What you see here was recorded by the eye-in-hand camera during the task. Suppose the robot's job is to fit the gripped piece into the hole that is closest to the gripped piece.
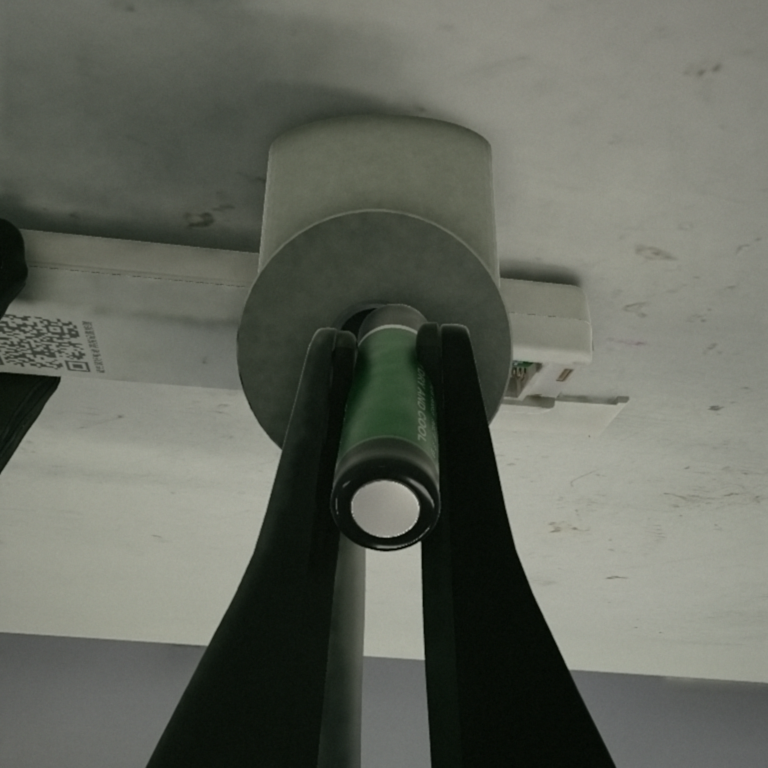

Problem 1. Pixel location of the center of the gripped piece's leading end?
[395, 333]
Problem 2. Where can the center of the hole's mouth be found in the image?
[374, 348]
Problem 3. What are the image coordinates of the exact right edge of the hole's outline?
[419, 348]
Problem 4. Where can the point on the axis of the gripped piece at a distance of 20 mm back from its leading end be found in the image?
[392, 396]
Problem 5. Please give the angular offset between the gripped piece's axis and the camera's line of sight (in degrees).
22
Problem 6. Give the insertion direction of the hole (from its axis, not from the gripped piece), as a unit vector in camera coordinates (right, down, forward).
[0.02, -0.03, 1.00]
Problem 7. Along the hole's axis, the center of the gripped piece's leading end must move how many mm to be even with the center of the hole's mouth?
Unclear when looking along the axis: roughly 10 to 24 mm. A look from the side would settle it.
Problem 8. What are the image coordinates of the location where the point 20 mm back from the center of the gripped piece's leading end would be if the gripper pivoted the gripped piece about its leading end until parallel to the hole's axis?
[394, 329]
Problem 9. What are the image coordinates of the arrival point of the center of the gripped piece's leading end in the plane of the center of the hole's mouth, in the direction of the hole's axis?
[396, 336]
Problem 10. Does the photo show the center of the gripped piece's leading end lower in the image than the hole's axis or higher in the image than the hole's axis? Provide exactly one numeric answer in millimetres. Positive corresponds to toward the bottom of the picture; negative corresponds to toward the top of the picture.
-1.8
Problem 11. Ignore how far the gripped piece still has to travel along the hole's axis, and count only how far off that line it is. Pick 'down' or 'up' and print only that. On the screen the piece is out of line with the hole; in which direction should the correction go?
down
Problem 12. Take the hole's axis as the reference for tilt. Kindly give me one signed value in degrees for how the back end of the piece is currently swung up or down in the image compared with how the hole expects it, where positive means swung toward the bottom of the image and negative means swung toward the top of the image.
+23°
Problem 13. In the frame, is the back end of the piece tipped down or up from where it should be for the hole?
down
